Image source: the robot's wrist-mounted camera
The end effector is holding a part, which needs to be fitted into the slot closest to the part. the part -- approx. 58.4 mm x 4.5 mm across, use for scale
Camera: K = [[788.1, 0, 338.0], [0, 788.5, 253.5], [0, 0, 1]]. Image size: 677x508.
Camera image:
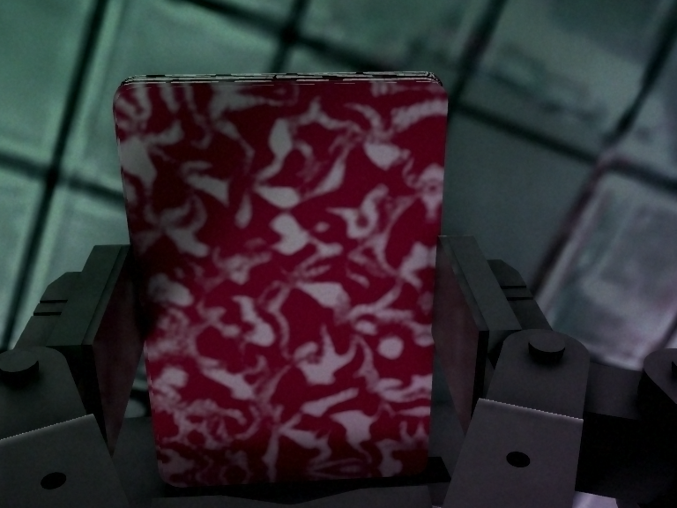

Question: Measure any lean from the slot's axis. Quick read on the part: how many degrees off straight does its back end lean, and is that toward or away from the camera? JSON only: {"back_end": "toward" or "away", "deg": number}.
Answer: {"back_end": "toward", "deg": 3}
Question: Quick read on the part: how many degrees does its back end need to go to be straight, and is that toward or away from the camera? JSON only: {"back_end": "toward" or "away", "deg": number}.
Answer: {"back_end": "away", "deg": 3}
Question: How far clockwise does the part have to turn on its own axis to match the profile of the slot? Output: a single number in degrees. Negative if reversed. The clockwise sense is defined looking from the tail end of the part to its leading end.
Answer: -1
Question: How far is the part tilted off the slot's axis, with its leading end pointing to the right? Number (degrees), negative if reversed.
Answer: 0
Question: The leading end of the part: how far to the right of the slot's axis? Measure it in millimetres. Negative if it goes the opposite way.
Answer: -3
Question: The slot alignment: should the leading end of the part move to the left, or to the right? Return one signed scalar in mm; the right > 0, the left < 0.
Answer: 3
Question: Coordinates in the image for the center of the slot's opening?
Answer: (308, 477)
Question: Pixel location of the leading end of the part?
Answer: (294, 475)
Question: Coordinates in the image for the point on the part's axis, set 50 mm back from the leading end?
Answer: (288, 274)
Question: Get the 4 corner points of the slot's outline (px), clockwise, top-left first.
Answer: (168, 472), (444, 456), (452, 481), (163, 499)
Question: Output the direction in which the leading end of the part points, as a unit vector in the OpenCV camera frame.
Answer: [0.00, 0.90, 0.44]
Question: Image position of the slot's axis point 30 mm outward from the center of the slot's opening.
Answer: (305, 359)
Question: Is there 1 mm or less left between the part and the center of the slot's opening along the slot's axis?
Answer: yes
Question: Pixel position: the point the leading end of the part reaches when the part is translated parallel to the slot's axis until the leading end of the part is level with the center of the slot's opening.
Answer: (294, 478)
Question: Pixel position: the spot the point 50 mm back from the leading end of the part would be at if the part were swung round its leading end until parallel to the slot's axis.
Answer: (287, 268)
